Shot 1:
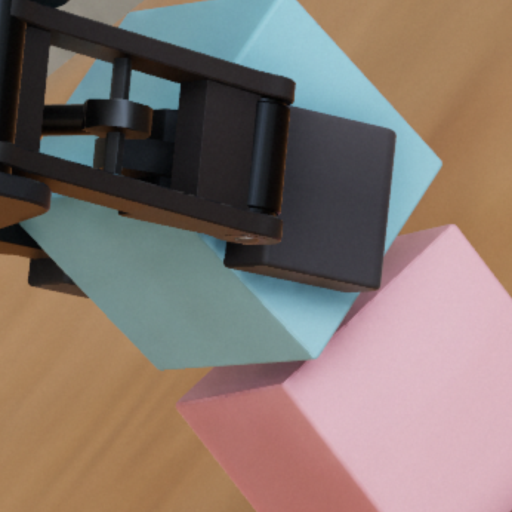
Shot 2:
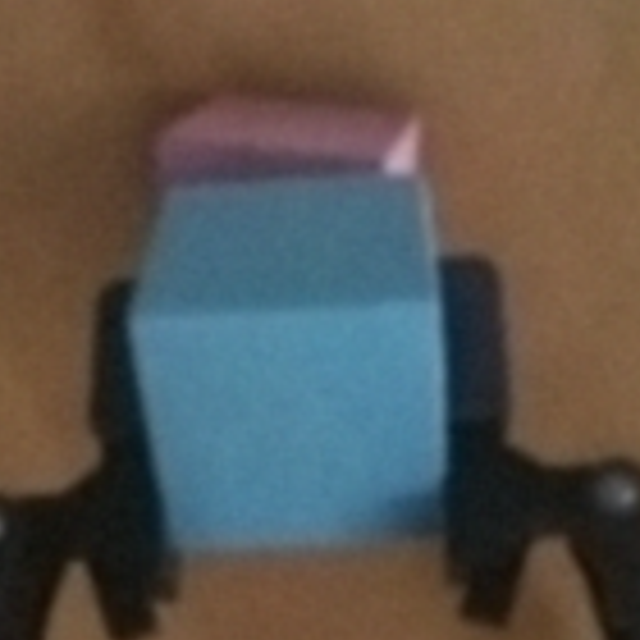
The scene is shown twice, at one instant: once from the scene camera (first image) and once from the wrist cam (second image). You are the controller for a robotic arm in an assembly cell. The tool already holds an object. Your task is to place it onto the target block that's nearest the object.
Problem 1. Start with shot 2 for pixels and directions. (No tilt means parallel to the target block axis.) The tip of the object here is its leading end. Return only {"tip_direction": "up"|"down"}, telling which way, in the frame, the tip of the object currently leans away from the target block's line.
{"tip_direction": "up"}

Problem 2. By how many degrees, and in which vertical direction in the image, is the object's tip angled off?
11° up

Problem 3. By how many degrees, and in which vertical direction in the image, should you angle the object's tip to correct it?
11° down

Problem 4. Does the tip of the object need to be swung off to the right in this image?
Yes.

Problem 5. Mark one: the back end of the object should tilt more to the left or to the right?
left

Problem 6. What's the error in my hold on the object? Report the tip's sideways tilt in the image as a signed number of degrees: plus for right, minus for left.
-10°

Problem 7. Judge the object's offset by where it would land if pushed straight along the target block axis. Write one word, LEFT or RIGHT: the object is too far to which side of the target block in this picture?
RIGHT

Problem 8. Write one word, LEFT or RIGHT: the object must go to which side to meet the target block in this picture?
LEFT

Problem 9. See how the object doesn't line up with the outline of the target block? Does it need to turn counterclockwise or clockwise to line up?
clockwise

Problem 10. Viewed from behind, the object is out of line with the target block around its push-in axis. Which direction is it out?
Counterclockwise

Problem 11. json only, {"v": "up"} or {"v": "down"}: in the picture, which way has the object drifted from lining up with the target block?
{"v": "down"}
